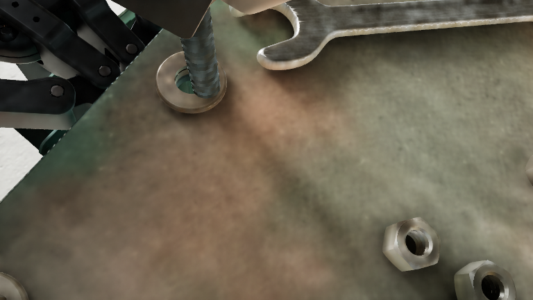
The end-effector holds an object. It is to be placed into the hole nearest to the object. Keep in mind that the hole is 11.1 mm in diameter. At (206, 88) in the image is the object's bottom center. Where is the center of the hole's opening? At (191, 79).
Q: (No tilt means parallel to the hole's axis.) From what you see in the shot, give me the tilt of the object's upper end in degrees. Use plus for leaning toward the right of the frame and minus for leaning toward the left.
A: -8.2°
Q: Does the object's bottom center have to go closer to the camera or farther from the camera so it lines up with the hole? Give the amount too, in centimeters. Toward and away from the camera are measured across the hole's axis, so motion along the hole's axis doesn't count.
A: Farther, 0.5 cm
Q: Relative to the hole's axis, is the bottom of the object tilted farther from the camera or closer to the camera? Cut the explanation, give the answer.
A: Closer
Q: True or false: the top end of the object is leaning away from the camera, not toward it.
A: True
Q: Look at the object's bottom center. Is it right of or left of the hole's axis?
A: Right
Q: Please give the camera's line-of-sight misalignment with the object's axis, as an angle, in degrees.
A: 35.6°
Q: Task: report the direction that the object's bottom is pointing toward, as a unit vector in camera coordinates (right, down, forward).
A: [-0.03, 0.44, 0.90]
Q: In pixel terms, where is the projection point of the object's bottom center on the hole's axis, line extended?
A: (191, 74)
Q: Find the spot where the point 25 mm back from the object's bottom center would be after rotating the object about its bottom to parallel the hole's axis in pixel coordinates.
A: (209, 41)
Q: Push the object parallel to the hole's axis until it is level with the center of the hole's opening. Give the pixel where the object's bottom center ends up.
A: (206, 92)
